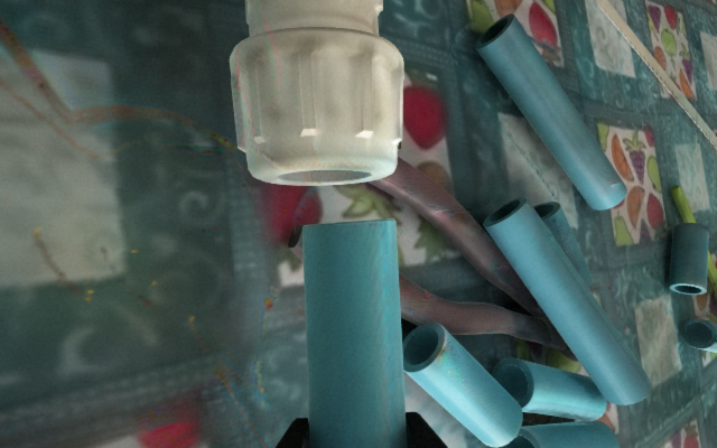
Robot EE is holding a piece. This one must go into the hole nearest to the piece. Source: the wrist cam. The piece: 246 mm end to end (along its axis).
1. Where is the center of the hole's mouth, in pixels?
(324, 177)
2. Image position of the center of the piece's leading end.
(348, 220)
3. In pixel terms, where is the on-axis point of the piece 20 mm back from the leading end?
(352, 310)
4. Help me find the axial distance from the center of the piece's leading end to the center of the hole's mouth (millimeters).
10.9
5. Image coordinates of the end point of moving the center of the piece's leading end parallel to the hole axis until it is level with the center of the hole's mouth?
(346, 171)
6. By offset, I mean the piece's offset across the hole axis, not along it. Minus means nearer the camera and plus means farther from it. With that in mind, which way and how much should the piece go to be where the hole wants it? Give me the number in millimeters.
+7.3 mm
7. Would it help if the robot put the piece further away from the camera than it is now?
Yes
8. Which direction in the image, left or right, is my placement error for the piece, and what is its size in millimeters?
Right, 5.3 mm
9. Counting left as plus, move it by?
5.3 mm
